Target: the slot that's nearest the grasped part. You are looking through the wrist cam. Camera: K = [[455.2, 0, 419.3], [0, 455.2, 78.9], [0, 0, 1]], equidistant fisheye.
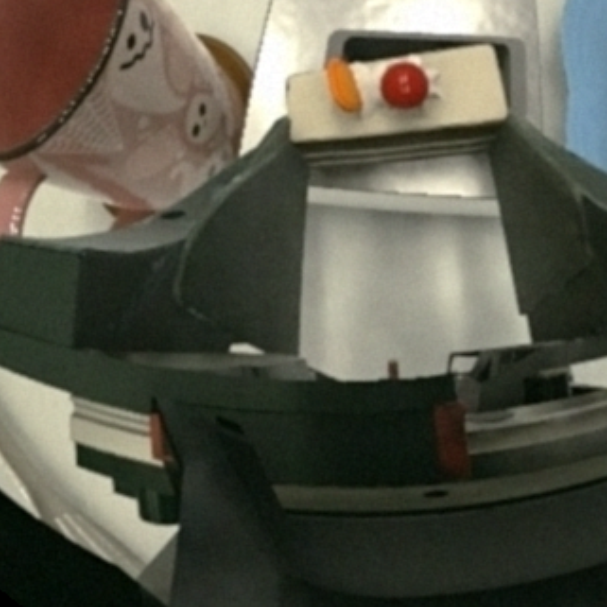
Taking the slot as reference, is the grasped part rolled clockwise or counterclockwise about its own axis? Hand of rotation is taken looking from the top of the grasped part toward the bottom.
Counterclockwise

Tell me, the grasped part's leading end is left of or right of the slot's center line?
Left

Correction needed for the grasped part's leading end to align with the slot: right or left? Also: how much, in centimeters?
Right, 1.08 cm

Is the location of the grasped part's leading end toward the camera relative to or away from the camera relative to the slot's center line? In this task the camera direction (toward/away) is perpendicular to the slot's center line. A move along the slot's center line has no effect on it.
Toward

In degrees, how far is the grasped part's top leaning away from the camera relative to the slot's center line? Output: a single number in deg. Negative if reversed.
+1

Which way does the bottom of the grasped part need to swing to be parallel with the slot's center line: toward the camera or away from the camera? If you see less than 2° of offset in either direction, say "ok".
ok

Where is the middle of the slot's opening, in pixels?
(425, 72)

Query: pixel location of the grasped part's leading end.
(394, 130)

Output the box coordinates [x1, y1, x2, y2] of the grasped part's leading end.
[307, 88, 482, 170]

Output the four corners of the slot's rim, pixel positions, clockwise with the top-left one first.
(344, 31), (510, 43), (511, 113), (334, 101)

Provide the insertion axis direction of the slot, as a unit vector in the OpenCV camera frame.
[-0.03, 0.39, 0.92]

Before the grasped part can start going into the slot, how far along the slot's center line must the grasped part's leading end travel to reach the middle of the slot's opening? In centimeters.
0.61 cm

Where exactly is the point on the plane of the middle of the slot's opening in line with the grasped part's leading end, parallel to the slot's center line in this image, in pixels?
(394, 134)
